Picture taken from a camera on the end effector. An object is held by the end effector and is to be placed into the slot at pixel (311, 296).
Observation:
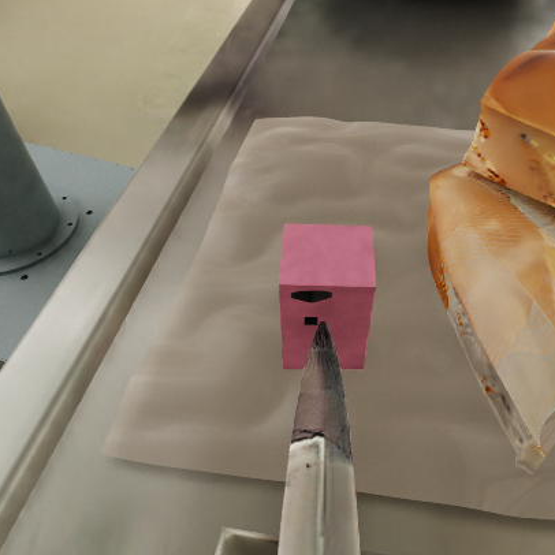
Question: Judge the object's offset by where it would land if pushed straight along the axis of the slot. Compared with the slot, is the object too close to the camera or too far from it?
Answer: Too far
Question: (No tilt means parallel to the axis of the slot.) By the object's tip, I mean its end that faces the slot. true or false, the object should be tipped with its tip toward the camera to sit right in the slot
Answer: true
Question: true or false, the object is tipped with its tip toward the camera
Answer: false
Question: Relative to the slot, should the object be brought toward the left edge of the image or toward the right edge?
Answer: It should be brought toward the left edge.
